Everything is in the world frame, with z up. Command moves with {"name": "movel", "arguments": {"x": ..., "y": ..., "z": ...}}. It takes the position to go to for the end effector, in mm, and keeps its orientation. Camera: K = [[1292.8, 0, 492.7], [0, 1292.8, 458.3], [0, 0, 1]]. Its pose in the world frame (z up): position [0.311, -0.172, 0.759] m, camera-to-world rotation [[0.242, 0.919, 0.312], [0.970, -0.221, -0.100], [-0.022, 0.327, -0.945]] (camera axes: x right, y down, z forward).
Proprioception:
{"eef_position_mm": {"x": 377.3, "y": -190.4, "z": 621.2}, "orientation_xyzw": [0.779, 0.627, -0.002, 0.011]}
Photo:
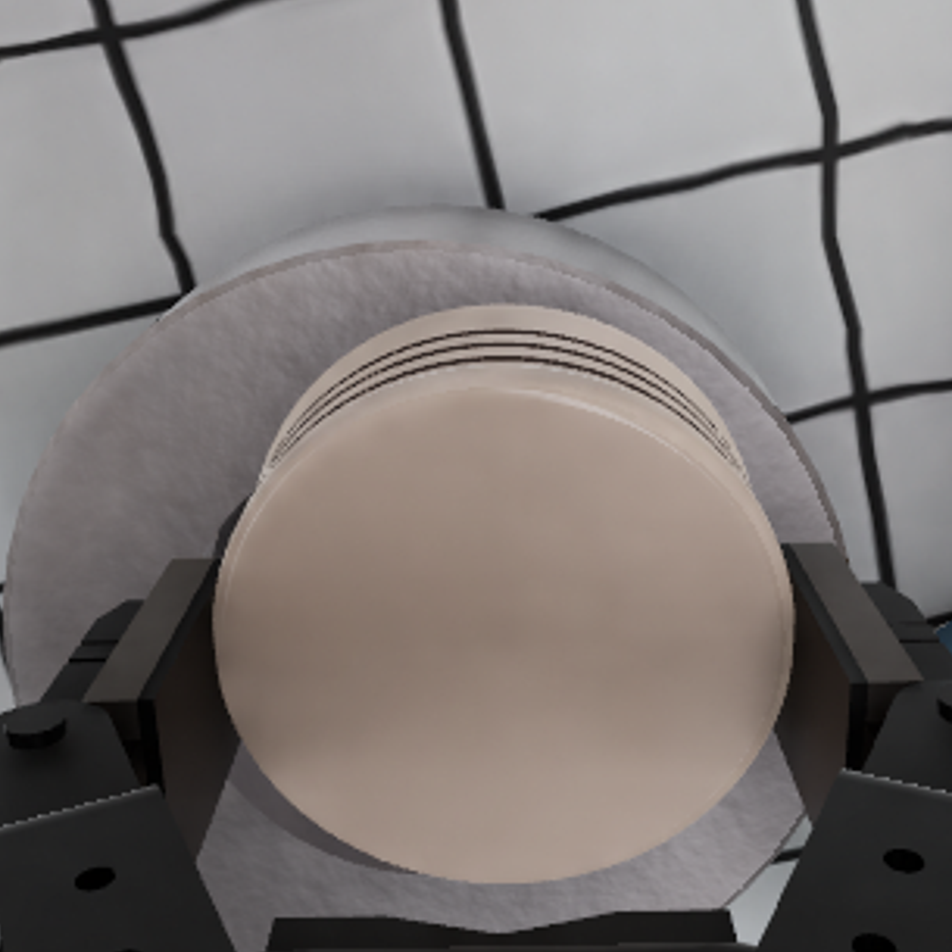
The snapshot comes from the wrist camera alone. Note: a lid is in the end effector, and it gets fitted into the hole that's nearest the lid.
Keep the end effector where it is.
{"name": "movel", "arguments": {"x": 377.3, "y": -190.4, "z": 621.2}}
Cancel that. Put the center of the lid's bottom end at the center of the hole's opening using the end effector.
{"name": "movel", "arguments": {"x": 394.5, "y": -205.3, "z": 615.8}}
